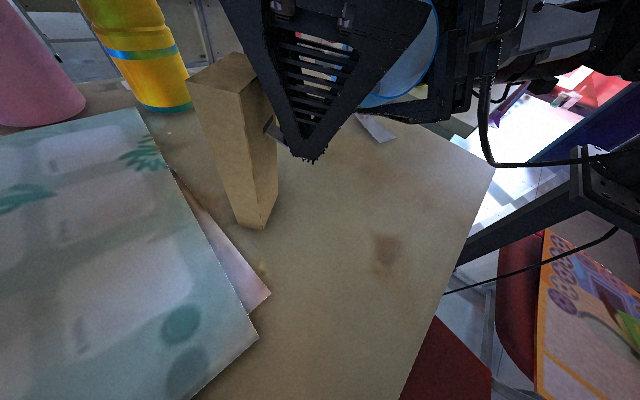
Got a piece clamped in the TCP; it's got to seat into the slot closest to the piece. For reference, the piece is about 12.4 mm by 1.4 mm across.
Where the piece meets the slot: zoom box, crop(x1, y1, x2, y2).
crop(220, 80, 320, 180)
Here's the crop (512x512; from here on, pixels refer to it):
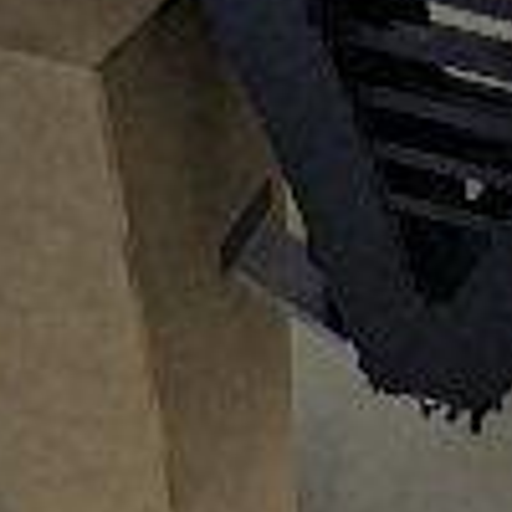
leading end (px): (250, 247)
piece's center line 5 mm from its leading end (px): (288, 272)
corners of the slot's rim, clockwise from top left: (266, 183), (267, 209), (227, 270), (224, 243)
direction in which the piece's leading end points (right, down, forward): [-0.82, -0.49, -0.30]
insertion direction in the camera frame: [-0.97, -0.23, -0.01]
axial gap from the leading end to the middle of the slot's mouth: 2.4 mm
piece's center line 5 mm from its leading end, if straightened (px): (292, 257)
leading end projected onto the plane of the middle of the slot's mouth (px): (231, 242)
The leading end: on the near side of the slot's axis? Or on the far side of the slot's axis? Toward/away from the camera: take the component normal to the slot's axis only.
near side
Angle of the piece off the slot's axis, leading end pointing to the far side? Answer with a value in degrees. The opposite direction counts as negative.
-11
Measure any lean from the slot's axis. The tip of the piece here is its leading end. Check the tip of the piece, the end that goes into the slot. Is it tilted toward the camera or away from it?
Toward the camera
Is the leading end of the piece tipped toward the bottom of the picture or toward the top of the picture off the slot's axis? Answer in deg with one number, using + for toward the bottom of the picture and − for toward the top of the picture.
-21
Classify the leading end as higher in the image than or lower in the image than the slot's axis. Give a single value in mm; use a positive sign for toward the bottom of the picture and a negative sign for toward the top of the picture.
2.3
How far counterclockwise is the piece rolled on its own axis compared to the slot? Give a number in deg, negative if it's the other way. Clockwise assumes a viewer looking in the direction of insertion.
-4
